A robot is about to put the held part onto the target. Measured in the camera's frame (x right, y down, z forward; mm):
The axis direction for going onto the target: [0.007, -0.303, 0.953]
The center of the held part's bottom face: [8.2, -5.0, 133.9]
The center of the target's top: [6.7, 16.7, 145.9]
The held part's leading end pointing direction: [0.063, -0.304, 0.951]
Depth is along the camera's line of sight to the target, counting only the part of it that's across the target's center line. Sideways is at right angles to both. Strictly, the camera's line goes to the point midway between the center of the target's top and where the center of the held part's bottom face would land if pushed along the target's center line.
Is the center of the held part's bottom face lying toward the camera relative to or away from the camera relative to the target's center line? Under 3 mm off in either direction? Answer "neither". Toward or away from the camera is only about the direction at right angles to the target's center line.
Toward
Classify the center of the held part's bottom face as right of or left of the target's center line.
Right
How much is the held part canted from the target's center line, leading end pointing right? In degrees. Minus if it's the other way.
3
